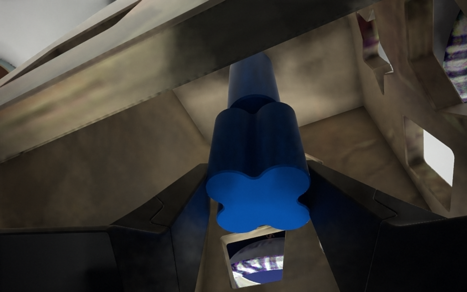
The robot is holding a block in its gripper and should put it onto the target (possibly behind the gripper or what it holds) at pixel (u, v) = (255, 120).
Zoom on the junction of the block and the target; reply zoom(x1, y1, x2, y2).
zoom(180, 80, 340, 240)
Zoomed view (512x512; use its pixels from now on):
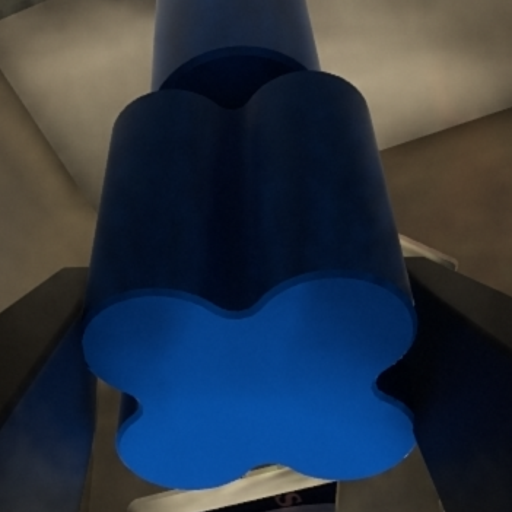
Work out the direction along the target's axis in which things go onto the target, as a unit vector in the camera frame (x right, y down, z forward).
[0.02, -0.65, 0.76]
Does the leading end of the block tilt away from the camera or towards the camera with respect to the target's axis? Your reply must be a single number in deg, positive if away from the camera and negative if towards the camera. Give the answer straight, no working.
+1
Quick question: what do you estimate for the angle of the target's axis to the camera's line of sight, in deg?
35°
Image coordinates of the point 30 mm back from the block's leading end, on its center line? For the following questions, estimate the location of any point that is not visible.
(252, 335)
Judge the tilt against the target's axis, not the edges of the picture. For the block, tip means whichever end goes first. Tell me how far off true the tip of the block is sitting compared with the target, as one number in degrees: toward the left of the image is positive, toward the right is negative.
-2°
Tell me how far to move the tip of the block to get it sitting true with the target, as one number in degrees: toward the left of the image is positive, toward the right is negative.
2°
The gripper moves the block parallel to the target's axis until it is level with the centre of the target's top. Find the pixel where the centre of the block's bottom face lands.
(242, 132)
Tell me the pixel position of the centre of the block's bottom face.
(247, 183)
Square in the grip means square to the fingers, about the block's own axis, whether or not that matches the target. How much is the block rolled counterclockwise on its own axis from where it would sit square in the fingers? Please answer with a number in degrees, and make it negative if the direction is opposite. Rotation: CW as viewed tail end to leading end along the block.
+9
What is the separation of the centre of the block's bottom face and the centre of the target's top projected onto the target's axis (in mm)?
13 mm
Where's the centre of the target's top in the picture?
(239, 129)
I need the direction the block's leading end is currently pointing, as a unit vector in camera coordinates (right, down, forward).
[0.04, -0.64, 0.77]
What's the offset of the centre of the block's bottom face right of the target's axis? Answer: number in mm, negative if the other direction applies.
+1
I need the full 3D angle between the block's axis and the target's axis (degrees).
2°
